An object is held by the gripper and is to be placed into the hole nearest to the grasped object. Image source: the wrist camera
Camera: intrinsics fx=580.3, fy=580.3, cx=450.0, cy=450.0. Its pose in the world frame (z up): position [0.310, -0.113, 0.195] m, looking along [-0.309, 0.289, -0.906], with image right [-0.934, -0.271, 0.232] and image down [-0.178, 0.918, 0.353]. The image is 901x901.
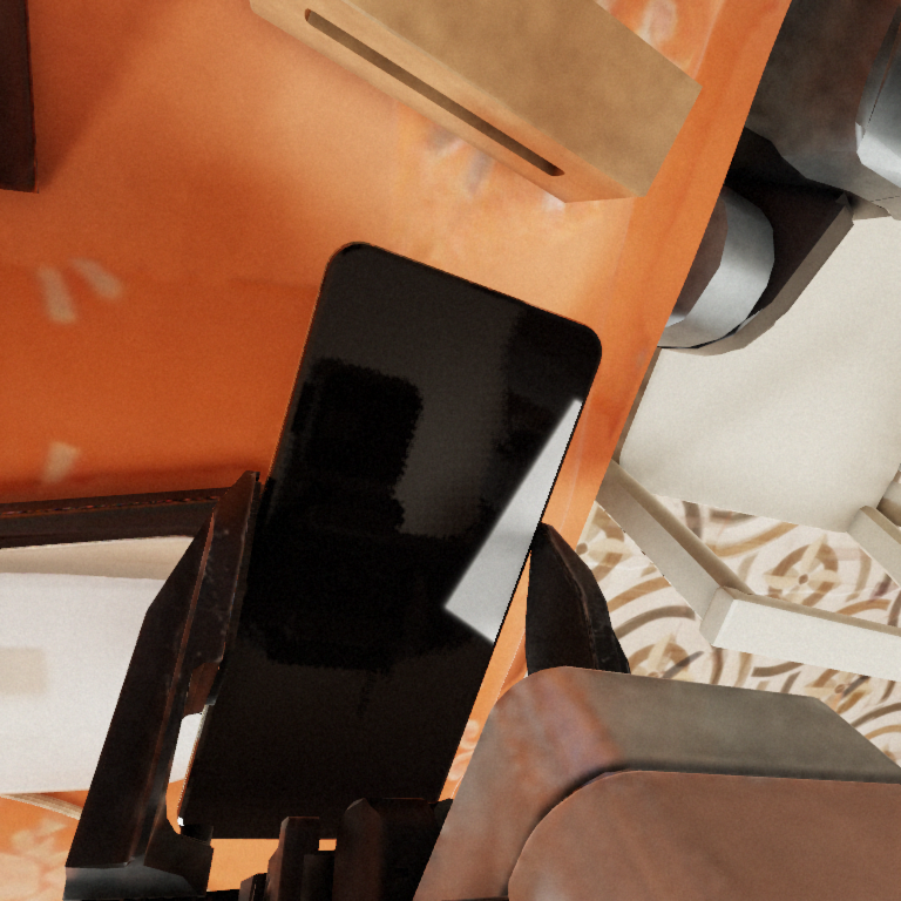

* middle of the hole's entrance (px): [443, 101]
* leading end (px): [482, 285]
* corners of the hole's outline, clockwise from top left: [304, 5], [568, 174], [552, 177], [304, 21]
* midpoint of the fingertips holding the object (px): [405, 504]
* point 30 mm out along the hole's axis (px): [396, 212]
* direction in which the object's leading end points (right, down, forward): [0.31, -0.93, -0.18]
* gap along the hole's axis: 38 mm
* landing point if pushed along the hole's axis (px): [557, 128]
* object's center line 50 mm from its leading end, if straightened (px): [397, 465]

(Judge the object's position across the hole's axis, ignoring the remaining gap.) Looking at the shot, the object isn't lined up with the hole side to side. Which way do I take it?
Left

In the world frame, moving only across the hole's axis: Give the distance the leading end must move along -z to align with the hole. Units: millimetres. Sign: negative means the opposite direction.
31

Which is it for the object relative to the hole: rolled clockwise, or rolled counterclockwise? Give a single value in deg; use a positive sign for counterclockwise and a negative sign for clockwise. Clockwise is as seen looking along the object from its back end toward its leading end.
-0.7

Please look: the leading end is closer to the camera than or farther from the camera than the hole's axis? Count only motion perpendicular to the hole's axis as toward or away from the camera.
closer

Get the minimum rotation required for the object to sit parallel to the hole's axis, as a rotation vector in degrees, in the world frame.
[-5, 1, -6]

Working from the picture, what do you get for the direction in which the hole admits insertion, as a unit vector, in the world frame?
[-0.18, -0.98, 0.00]

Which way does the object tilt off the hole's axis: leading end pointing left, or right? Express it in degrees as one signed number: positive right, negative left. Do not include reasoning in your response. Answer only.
-7.4

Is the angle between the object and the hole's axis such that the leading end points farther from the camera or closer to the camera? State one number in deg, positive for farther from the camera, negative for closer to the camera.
4.0

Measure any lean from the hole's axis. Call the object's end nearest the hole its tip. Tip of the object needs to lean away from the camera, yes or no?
No

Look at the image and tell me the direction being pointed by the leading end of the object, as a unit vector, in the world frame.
[-0.07, -0.99, -0.09]
